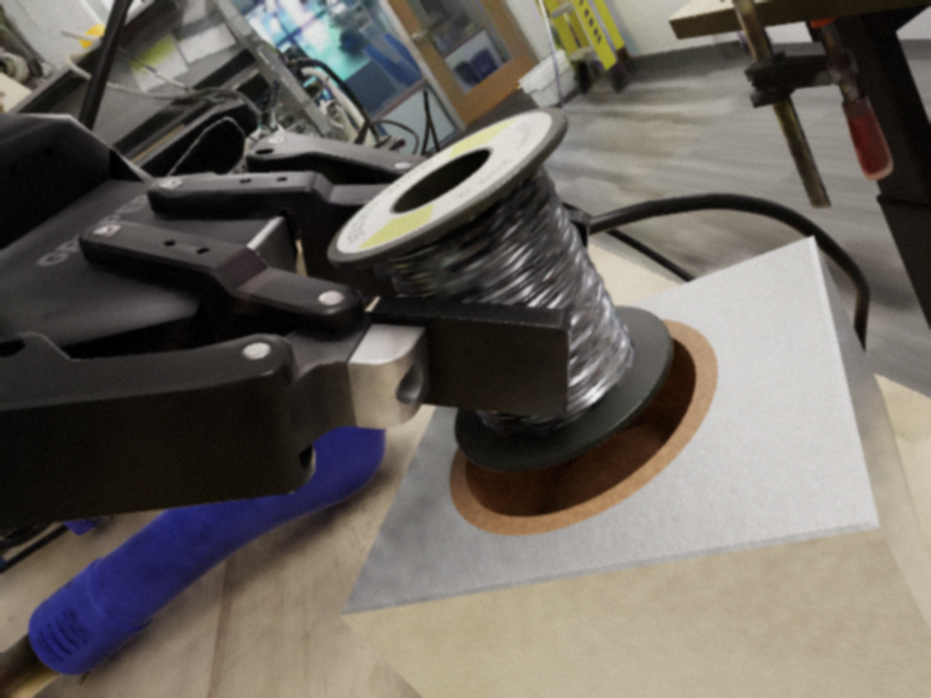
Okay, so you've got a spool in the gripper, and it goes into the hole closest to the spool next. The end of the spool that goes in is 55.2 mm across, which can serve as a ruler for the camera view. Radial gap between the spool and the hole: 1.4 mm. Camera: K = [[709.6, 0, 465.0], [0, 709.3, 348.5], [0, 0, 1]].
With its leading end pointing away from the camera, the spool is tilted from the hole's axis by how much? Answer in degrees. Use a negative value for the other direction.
2
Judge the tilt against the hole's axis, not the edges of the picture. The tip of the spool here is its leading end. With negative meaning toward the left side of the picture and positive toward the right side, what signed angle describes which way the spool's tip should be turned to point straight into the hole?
+3°
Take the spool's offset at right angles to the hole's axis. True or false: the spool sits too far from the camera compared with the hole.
True
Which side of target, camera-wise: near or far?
Far.
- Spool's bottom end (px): (559, 385)
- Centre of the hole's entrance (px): (572, 415)
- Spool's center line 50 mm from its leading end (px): (451, 203)
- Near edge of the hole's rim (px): (619, 484)
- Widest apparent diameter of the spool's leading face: 239 px
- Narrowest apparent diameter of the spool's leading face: 126 px
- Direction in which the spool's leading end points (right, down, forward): [0.49, 0.76, 0.42]
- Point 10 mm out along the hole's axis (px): (550, 382)
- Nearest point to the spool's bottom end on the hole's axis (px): (564, 402)
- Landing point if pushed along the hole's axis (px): (568, 397)
